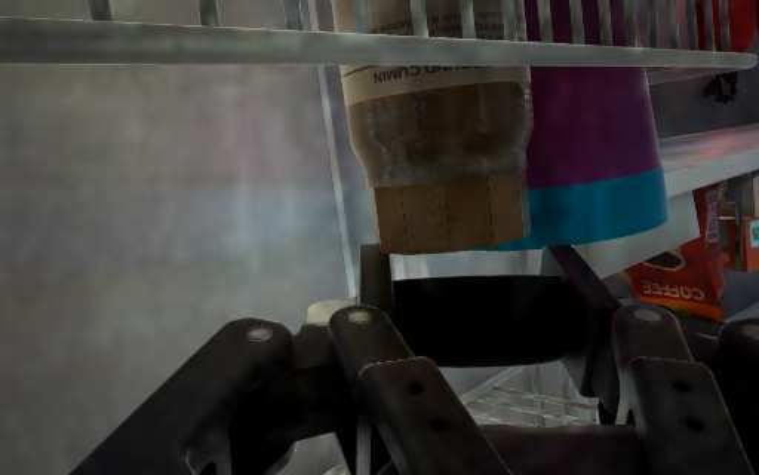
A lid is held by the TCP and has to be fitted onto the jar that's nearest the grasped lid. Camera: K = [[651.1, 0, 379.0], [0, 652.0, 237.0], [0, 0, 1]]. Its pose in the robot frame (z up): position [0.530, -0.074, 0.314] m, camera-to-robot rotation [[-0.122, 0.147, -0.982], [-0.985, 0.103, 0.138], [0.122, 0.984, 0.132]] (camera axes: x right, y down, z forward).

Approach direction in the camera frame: [-0.12, -0.98, -0.13]
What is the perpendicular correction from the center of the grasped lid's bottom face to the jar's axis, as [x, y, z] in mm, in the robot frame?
[-0.4, 3.0, 0.0]
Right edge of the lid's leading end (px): [560, 277]
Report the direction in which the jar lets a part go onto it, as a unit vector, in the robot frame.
[0.00, 0.00, -1.00]
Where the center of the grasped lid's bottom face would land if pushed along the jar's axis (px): [465, 239]
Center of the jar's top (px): [453, 240]
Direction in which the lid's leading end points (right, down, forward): [-0.03, -0.99, 0.11]
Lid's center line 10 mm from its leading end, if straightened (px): [474, 319]
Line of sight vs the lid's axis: 87.6 degrees
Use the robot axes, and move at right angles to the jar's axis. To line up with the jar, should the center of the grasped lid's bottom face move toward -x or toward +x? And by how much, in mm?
Can't tell exactly from this view: somewhere between 2 mm -x and 8 mm +x. A closer look or another angle would help.
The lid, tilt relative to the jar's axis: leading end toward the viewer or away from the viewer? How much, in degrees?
Away, 14.5 degrees
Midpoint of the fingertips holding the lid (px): [463, 275]
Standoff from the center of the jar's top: 10 mm
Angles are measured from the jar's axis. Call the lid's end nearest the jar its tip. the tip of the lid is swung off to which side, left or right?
right
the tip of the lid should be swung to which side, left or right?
left
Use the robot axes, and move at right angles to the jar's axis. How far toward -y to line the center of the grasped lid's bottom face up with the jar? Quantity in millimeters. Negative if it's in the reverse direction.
-3
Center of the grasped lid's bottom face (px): [470, 280]
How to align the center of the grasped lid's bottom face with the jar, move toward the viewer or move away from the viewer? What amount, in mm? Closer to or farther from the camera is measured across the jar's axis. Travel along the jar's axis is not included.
Hard to tell from this view: somewhere between 1 mm toward and 9 mm away. I'd look again from closer, or from another side.
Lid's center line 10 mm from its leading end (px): [471, 320]
